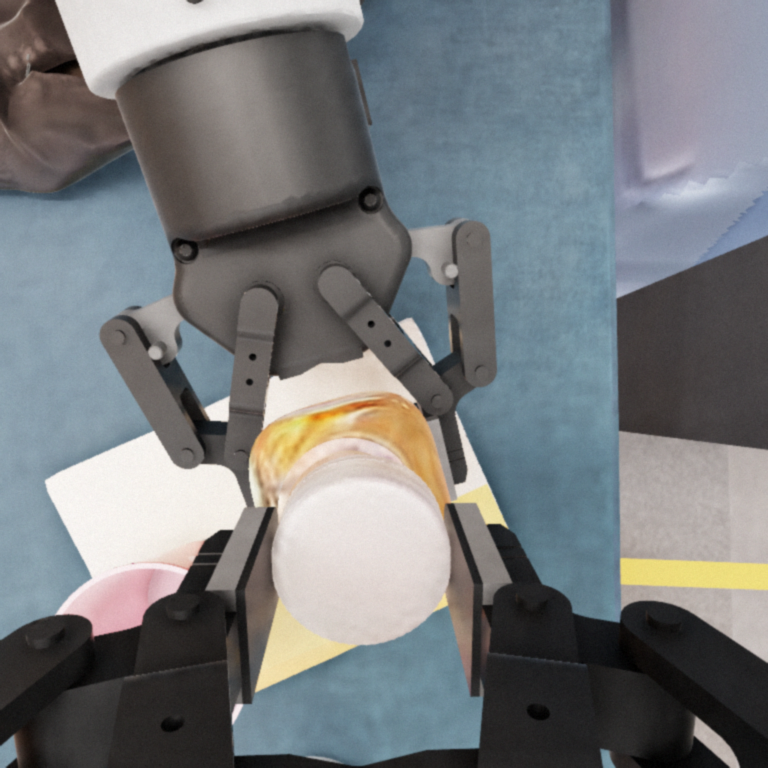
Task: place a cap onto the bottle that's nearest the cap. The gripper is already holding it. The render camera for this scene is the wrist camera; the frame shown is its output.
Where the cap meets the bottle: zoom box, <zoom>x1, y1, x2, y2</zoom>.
<zoom>200, 340, 520, 660</zoom>
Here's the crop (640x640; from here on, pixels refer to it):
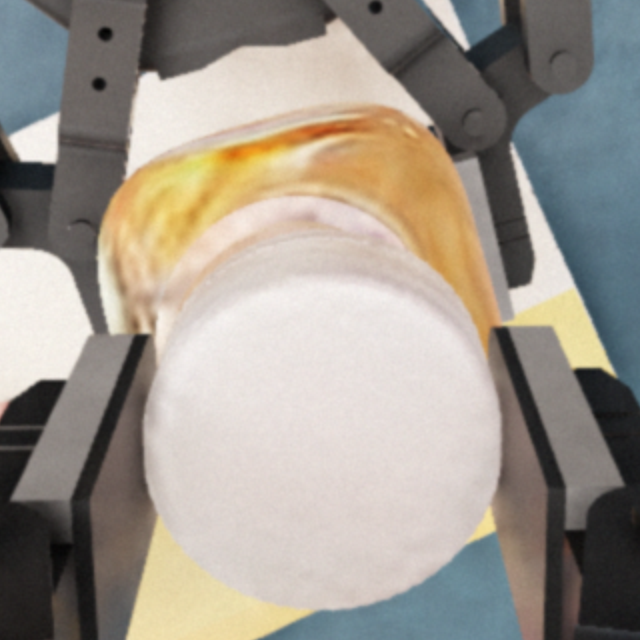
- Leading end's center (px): (323, 383)
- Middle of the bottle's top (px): (295, 353)
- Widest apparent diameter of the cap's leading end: 326 px
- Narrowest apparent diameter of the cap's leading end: 302 px
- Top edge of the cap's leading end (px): (323, 227)
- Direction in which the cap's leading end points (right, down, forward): [-0.03, -0.20, 0.98]
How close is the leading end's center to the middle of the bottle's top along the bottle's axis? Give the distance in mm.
Unclear when looking along the axis: about 2 to 19 mm. A look from the side would settle it.
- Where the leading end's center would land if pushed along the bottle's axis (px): (325, 367)
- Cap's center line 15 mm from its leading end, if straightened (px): (321, 413)
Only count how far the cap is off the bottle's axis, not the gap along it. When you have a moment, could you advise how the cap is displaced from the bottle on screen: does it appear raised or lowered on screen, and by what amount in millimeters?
Lowered, 1.7 mm
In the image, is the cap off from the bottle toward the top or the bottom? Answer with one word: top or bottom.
bottom
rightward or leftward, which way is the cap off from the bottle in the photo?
rightward
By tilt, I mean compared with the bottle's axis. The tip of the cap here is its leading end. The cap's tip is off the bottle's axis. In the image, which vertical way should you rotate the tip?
Down
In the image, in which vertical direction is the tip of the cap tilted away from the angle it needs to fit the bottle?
Up
